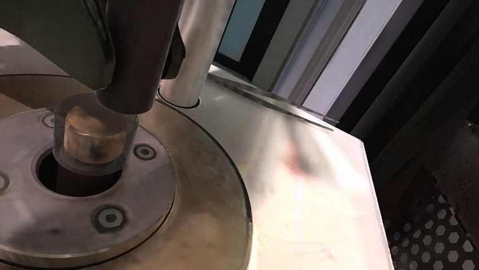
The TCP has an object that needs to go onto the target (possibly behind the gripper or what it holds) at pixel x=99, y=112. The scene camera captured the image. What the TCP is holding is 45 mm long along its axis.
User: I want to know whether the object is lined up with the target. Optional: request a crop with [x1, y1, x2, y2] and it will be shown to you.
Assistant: [40, 0, 240, 200]
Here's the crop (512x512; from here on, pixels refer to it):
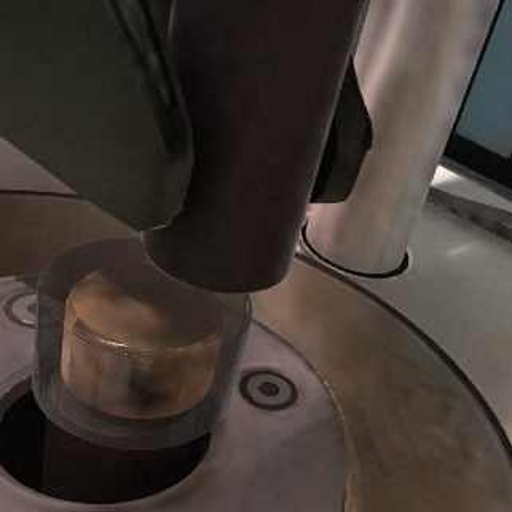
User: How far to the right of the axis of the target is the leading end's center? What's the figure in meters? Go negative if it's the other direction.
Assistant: 0.0066
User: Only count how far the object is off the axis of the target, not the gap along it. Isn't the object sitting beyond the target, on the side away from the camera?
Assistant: Yes
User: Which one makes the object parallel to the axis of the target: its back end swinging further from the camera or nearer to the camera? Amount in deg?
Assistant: 0°
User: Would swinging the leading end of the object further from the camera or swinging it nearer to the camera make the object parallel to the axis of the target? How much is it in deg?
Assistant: 0°
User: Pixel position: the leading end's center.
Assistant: (217, 253)
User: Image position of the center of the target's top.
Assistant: (153, 287)
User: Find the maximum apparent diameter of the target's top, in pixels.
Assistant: 215 px
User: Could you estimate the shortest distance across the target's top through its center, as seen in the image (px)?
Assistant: 115 px
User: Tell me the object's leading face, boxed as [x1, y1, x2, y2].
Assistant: [140, 213, 289, 296]
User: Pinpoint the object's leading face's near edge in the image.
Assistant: (212, 295)
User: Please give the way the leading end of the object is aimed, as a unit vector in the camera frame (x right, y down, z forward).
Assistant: [-0.39, 0.75, 0.54]
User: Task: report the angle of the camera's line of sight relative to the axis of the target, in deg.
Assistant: 53°
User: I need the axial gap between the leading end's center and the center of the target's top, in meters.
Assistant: 0.0058 m
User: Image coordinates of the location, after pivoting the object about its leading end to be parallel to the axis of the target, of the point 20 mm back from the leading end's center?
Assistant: (248, 107)
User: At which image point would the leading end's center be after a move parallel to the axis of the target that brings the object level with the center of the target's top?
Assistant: (210, 289)
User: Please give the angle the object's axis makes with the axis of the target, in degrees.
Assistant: 0°
